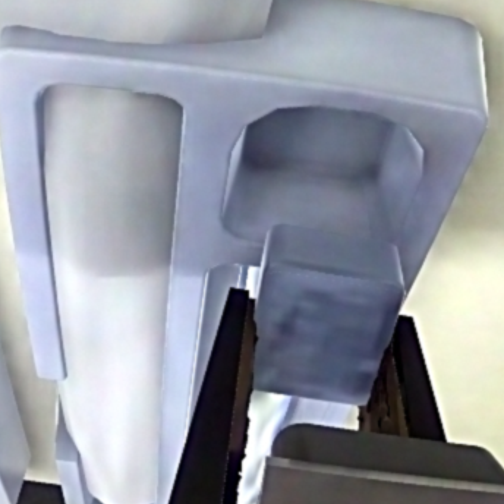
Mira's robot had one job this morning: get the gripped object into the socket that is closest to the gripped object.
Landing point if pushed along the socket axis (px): (319, 265)

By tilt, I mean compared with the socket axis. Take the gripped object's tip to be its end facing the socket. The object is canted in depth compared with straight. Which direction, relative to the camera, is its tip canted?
Away from the camera
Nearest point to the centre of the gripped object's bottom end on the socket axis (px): (322, 222)
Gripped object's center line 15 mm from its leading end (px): (321, 334)
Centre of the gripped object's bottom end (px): (320, 293)
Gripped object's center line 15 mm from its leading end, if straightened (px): (321, 352)
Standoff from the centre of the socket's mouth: 8 mm
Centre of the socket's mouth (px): (321, 194)

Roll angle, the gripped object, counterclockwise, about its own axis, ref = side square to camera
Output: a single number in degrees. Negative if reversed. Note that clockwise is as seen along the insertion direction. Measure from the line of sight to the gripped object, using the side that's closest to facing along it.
-12
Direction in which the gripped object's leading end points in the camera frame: [0.01, -0.53, 0.85]

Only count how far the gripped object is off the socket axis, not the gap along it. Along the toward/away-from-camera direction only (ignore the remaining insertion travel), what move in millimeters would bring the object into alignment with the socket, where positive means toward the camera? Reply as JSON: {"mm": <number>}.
{"mm": 23}

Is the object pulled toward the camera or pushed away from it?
pushed
